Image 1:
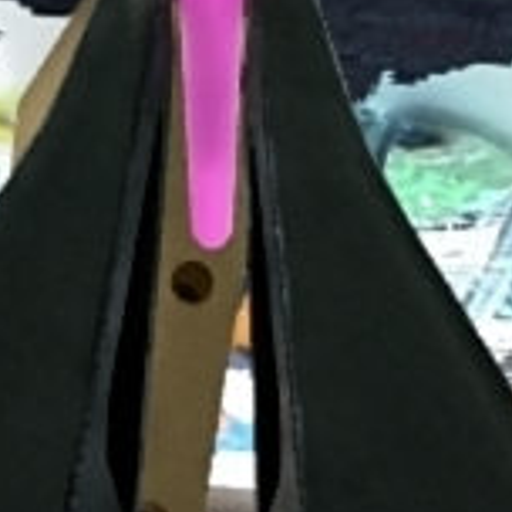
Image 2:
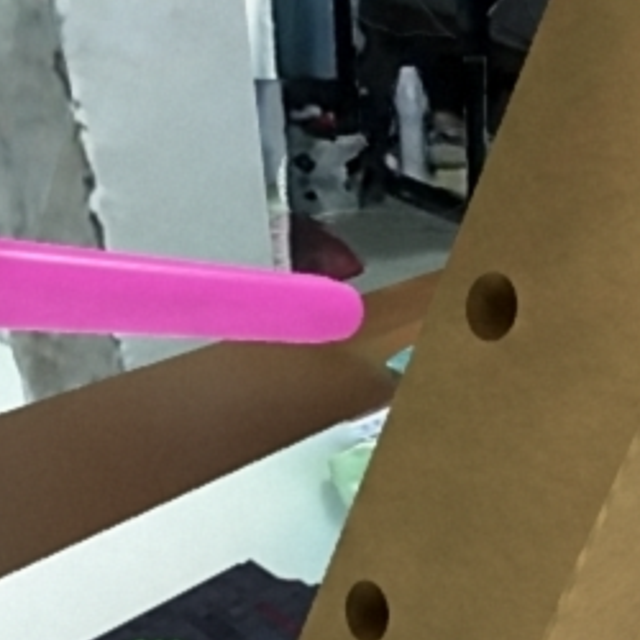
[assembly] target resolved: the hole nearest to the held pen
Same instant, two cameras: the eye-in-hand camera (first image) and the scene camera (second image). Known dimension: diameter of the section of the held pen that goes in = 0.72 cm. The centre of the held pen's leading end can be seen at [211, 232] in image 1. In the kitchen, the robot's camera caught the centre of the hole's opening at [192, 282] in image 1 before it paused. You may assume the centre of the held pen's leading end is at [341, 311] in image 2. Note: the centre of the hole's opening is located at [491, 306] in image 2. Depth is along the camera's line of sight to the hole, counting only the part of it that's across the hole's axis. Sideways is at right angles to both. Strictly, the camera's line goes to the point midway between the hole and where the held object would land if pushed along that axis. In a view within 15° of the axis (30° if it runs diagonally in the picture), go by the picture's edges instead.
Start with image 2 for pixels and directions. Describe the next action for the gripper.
Swing the held pen's tail end 10° to the far side, pivoting on its leading end. Shift the held pen 2.4 mm toward the top of the picture. Then guide it straight in.
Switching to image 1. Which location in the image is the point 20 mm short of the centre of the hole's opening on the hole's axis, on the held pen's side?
[209, 251]
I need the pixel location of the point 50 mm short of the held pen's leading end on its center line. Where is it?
[211, 131]
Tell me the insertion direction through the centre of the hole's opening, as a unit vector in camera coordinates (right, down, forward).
[-0.18, 0.43, 0.89]
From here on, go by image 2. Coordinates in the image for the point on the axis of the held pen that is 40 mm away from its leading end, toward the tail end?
[32, 287]
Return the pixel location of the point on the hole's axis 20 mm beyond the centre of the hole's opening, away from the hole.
[371, 293]
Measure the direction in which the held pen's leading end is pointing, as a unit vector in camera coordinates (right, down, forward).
[0.49, -0.01, 0.87]
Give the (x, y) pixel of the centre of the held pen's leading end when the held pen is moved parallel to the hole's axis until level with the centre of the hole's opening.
[487, 325]
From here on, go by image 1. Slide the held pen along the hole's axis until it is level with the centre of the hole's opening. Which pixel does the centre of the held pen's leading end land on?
[190, 270]
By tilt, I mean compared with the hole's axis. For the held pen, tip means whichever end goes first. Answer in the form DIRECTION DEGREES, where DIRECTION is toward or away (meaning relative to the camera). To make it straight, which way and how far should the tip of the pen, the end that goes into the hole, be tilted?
toward 6
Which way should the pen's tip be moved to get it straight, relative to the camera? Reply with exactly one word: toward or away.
toward
